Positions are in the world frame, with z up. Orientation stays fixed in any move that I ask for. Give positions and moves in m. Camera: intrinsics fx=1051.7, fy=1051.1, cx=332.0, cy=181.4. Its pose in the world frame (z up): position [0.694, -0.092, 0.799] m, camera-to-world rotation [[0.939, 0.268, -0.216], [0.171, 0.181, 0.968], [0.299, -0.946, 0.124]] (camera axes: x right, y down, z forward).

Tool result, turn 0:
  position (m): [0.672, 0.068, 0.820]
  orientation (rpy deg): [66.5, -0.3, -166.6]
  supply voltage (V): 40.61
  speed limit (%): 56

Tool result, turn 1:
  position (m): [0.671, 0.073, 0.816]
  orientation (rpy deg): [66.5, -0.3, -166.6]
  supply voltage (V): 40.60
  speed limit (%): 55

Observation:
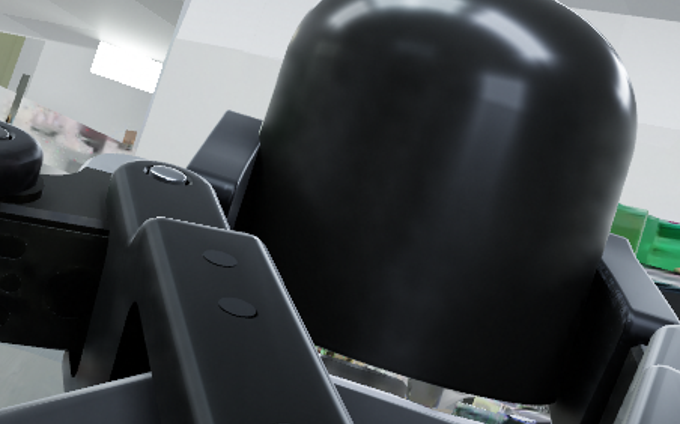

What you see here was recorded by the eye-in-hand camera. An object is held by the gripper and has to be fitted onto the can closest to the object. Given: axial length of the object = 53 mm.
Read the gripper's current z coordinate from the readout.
0.816 m
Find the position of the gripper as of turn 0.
[0.672, 0.068, 0.820]
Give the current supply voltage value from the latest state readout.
40.60 V
